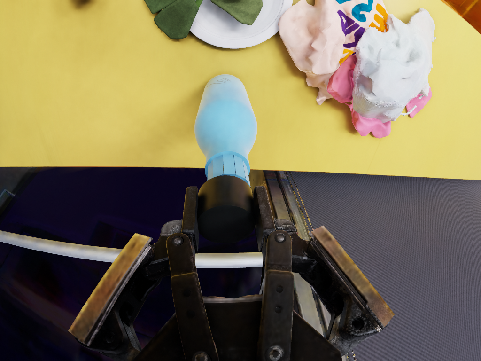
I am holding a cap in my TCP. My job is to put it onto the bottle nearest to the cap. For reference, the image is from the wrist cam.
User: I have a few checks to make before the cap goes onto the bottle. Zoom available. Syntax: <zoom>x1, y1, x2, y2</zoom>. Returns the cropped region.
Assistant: <zoom>170, 140, 270, 240</zoom>
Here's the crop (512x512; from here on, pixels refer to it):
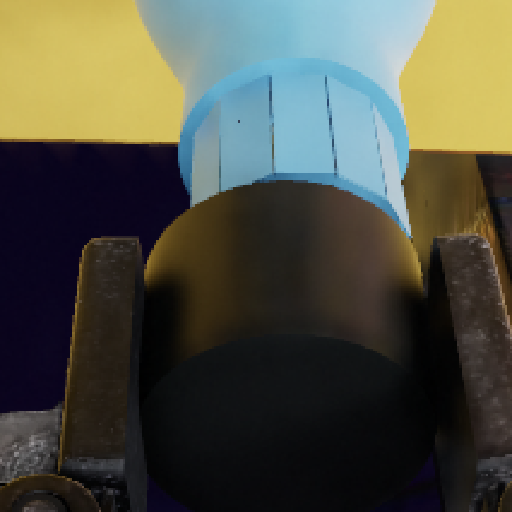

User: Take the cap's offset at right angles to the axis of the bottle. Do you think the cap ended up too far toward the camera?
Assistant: Yes

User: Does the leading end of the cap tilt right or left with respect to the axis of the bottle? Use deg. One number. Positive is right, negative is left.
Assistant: 0
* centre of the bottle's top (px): (300, 262)
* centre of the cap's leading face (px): (282, 290)
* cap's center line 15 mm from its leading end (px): (285, 370)
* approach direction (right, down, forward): [-0.09, -0.62, 0.78]
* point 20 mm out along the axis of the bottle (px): (307, 364)
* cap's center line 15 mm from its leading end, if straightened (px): (286, 370)
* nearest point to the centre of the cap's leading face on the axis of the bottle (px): (302, 299)
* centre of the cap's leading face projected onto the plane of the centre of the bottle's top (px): (280, 253)
